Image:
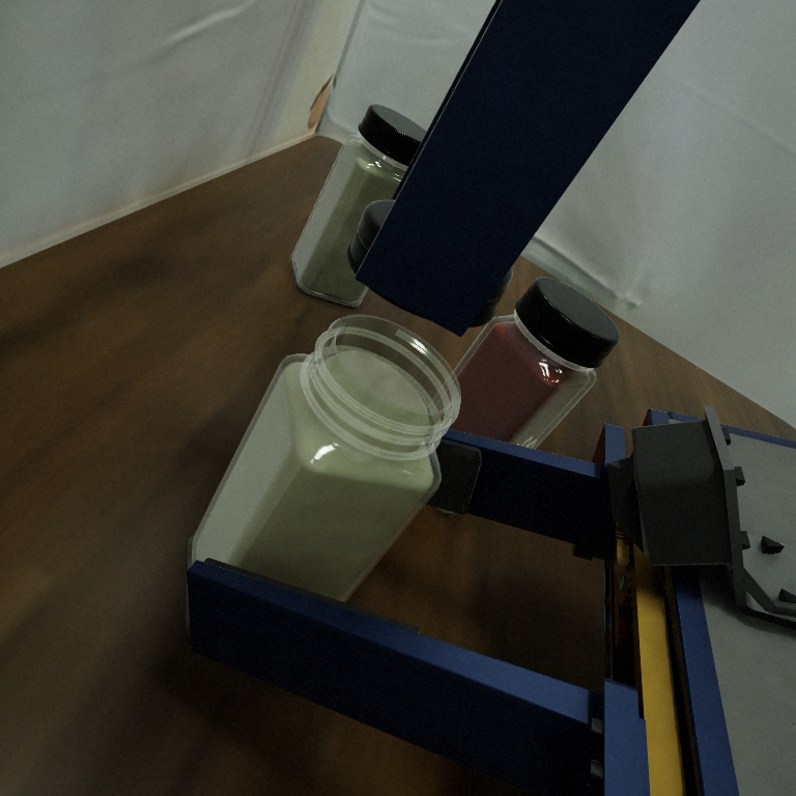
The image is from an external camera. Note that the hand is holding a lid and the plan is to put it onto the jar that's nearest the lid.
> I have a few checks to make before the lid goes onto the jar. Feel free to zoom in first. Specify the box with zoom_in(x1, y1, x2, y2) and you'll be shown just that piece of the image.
zoom_in(240, 190, 560, 510)
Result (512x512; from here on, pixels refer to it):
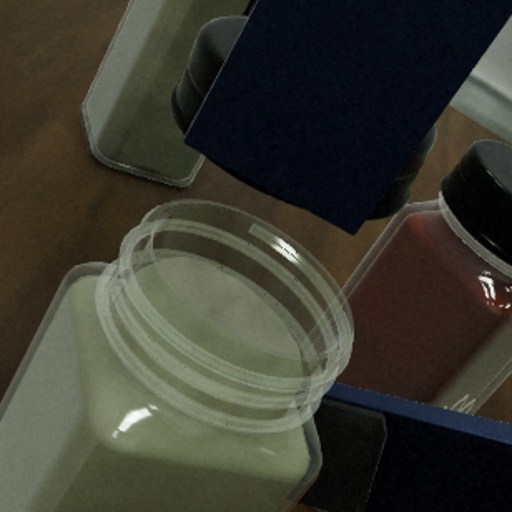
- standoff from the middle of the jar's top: 10 mm

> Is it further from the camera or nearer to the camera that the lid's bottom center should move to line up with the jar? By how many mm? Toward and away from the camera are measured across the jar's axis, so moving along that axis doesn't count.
23 mm nearer

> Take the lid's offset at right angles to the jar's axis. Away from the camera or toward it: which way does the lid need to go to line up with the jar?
toward
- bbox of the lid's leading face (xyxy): [168, 80, 406, 222]
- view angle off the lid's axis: 67.9°
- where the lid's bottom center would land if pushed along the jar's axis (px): (259, 197)
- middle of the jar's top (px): (252, 275)
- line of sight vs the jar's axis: 60.5°
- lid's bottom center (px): (290, 146)

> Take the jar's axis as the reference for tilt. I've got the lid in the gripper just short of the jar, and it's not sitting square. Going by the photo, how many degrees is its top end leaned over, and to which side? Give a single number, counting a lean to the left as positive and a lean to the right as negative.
6.7°

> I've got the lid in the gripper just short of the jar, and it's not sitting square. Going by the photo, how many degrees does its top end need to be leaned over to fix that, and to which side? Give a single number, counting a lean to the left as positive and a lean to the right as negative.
-6.7°
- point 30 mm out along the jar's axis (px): (362, 106)
